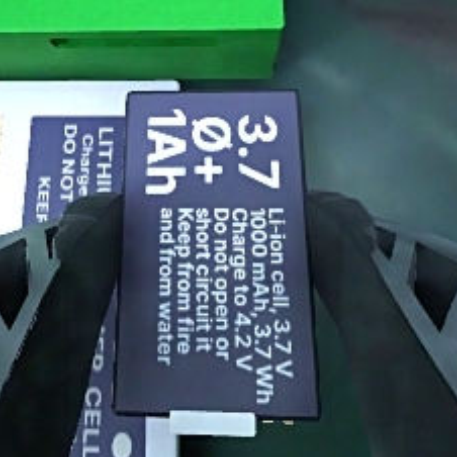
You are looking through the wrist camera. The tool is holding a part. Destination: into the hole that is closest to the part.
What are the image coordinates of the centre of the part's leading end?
[212, 92]
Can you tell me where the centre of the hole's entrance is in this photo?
[133, 42]
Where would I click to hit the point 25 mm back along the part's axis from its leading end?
[213, 233]
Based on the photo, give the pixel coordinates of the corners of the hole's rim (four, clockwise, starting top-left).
[47, 38], [216, 36], [217, 46], [55, 48]
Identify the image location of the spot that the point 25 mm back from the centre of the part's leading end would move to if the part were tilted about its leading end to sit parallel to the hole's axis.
[213, 233]
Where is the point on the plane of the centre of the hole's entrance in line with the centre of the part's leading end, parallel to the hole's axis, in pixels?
[211, 37]
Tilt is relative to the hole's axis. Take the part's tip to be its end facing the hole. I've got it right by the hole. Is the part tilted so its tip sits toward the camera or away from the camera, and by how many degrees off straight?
Tip away from the camera, 3°
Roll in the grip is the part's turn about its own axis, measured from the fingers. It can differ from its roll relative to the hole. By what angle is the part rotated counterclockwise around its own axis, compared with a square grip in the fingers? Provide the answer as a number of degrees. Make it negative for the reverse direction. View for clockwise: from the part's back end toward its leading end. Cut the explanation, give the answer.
2
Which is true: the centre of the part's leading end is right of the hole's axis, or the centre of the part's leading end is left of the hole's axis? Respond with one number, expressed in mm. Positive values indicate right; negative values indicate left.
15.4
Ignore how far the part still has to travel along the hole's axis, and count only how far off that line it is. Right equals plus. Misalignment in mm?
15.4 mm
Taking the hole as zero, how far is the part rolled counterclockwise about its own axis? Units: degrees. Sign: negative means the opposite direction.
1
